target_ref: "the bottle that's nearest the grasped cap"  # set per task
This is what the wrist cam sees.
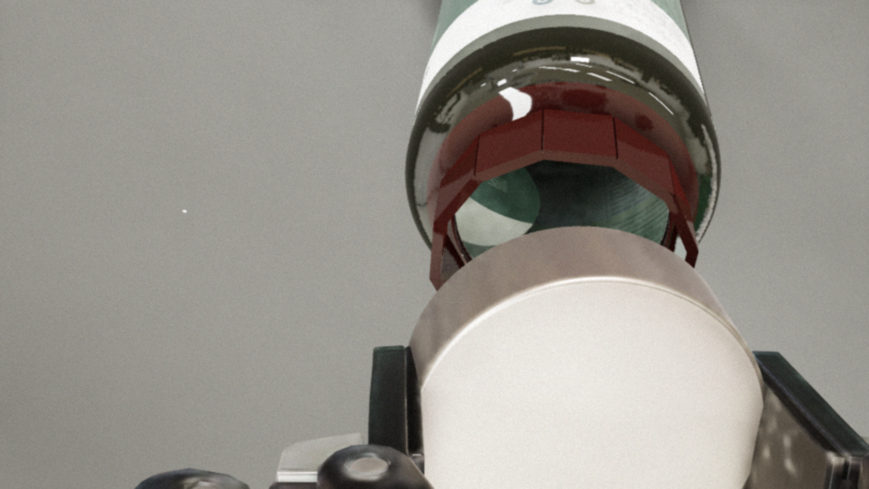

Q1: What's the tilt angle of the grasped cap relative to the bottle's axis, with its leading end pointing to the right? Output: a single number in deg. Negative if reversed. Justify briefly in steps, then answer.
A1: Leading end at (567, 375)
10 mm back along its center line: (578, 409)
If it were straight, that would be at (568, 418)
The difference has a component of 9.9 px to the right
At about 6.41 px/mm, that's 9.9 / 6.41 = 1.5 mm
Its back end leans asin(1.5 / 10) = 9° that way, so its leading end points to the left
Answer: -9
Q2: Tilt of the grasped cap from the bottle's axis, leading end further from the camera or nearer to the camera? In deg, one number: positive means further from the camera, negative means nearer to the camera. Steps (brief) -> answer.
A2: Leading end at (567, 375)
10 mm back along its center line: (578, 409)
If it were straight, that would be at (568, 418)
The difference has a component of 7.5 px nearer to the camera
At about 4.6 px/mm, that's 7.5 / 4.6 = 1.6 mm
Its back end leans asin(1.6 / 10) = 9° that way, so its leading end points further from the camera
Answer: 9
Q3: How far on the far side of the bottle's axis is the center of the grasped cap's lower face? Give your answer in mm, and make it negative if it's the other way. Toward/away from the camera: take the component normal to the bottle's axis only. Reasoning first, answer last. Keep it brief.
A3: Leading end at (567, 375), bottle at (560, 265)
Gap along the axis ≈ 22.4 mm
Pushed straight on, it lands at (566, 292)
Its miss has a component of 27.0 px further from the camera
Scale that way ≈ 4.39 px/mm
Offset = 27.0 / 4.39 = 6.2 mm
Answer: 6.2
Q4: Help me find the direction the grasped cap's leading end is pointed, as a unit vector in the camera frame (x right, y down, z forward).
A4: [-0.04, -0.42, 0.90]
